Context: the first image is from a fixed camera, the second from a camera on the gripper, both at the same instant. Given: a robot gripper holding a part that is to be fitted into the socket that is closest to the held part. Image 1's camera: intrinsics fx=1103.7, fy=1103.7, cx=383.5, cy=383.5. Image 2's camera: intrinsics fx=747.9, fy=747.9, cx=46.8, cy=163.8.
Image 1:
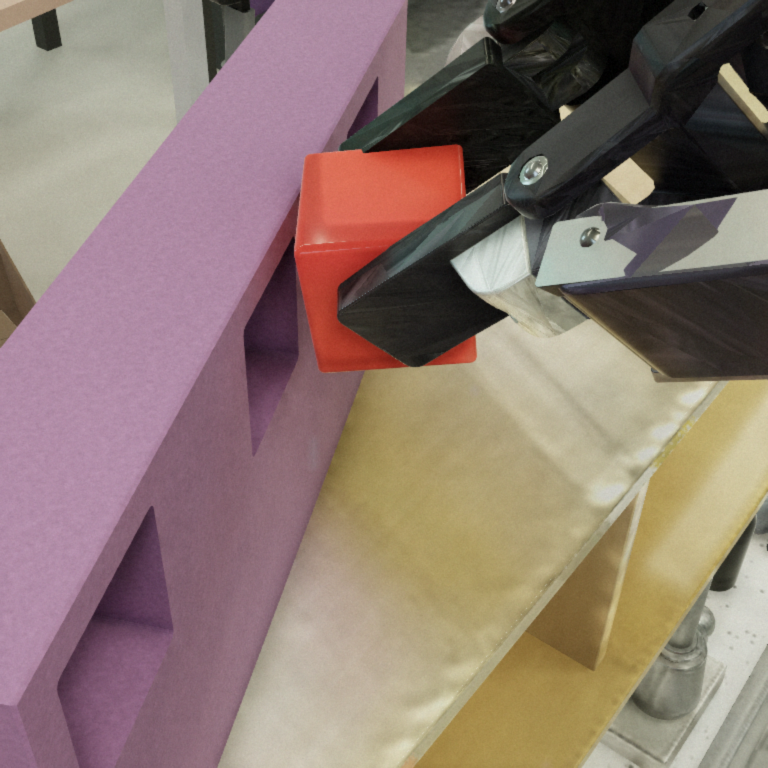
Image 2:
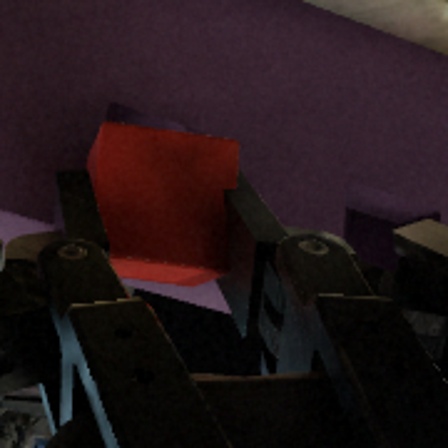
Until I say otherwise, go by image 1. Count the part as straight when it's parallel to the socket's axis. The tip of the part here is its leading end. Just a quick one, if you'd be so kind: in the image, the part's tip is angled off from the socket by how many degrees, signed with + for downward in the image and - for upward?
+13°

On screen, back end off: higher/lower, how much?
Higher, 13°

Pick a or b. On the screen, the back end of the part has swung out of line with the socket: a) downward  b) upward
b

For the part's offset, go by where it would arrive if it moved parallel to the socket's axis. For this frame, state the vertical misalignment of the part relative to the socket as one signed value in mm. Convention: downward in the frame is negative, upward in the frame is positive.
+16 mm

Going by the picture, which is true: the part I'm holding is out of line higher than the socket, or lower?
higher

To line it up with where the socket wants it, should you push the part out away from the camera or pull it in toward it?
Push out

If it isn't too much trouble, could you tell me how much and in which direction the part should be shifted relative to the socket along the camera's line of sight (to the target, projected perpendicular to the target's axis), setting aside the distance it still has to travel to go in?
7 mm away from the camera

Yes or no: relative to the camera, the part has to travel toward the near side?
No

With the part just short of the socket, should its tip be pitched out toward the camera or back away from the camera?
Back away from the camera

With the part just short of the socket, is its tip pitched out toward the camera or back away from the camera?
Out toward the camera
